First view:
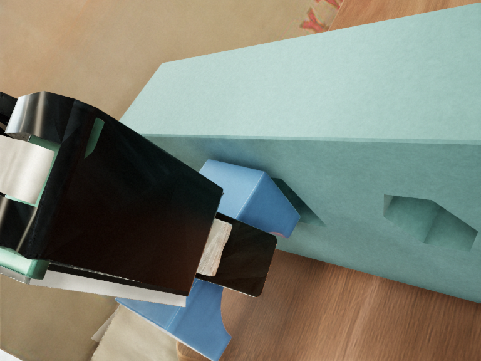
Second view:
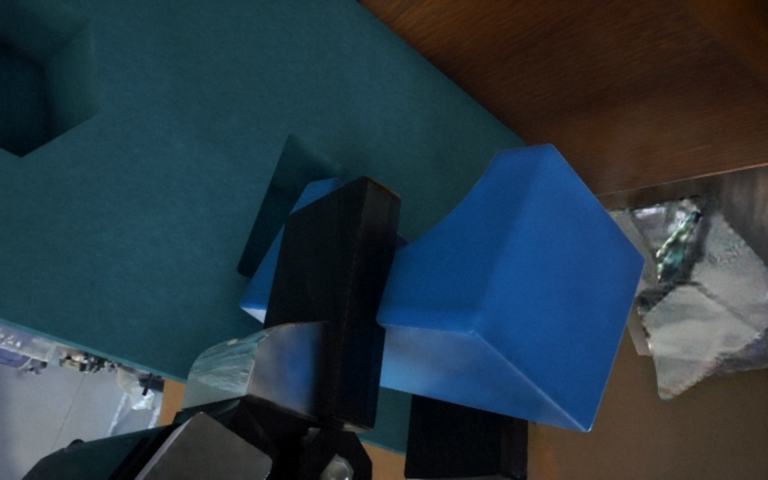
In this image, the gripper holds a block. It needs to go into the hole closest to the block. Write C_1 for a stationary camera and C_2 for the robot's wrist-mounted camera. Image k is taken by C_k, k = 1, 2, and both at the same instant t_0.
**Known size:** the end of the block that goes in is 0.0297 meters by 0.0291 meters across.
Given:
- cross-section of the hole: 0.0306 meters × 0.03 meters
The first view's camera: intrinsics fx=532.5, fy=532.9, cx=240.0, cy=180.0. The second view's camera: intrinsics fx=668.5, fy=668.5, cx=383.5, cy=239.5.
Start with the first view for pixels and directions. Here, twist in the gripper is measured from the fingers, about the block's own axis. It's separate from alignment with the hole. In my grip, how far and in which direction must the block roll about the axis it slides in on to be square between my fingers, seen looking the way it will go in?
11° counterclockwise

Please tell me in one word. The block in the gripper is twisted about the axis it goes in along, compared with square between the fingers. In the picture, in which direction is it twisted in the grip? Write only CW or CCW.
CW

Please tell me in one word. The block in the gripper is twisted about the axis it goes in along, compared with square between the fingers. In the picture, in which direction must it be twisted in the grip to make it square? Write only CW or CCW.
CCW

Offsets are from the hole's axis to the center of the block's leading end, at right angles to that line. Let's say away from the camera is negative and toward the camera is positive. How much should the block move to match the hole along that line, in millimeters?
-3 mm

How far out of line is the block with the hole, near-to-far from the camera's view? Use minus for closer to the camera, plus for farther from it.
-3 mm

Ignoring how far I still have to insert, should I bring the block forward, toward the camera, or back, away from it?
I should bring it back.

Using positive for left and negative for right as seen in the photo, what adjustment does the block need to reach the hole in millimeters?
-10 mm

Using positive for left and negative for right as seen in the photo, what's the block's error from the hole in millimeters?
+10 mm

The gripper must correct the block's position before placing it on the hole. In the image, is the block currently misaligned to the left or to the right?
To the left

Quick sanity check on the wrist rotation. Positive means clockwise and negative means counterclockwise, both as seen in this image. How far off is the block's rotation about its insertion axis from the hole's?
10°
